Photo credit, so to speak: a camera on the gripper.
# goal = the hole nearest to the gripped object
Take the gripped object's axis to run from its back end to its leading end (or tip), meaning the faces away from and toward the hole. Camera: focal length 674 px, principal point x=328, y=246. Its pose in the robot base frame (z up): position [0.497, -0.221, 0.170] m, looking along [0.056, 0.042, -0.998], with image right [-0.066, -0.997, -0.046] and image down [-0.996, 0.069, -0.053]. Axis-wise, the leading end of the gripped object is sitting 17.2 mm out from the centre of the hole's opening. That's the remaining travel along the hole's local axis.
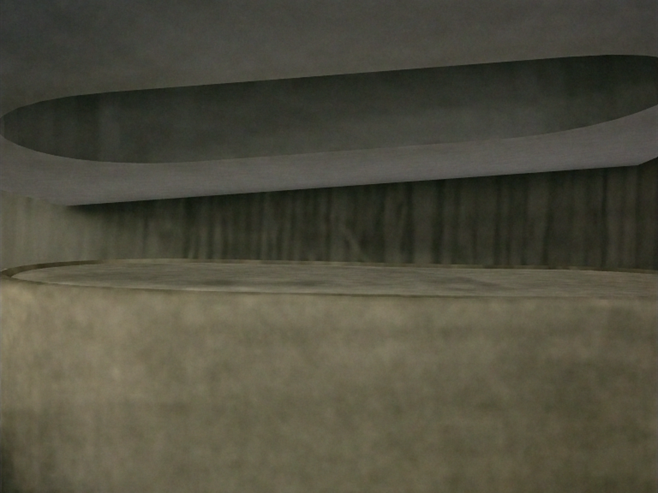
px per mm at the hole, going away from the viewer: 2.1
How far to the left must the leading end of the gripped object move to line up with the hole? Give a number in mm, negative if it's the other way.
1.8
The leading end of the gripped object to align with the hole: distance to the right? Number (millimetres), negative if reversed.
-1.8
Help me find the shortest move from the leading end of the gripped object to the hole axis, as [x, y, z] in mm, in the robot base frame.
[0.0, 1.8, -7.4]
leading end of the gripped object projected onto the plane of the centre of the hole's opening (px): x=357, y=102
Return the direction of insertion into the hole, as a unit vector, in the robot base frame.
[1.00, 0.00, 0.00]
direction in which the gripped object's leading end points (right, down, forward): [0.01, -1.00, -0.05]
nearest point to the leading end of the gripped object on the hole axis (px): x=351, y=273
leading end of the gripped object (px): x=368, y=271
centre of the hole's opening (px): x=341, y=121
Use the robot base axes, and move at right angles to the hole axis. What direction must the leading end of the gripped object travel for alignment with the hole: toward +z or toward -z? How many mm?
7.4 mm -z
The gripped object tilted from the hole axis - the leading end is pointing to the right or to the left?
right
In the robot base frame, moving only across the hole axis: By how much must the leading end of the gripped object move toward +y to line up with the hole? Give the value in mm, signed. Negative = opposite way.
1.8
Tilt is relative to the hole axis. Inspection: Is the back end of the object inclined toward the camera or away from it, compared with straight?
The back end is inclined 6° away from the camera.
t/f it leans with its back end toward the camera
false
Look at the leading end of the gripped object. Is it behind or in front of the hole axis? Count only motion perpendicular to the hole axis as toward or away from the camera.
in front
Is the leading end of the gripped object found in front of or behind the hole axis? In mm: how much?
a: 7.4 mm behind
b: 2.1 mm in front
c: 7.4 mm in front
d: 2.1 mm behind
c
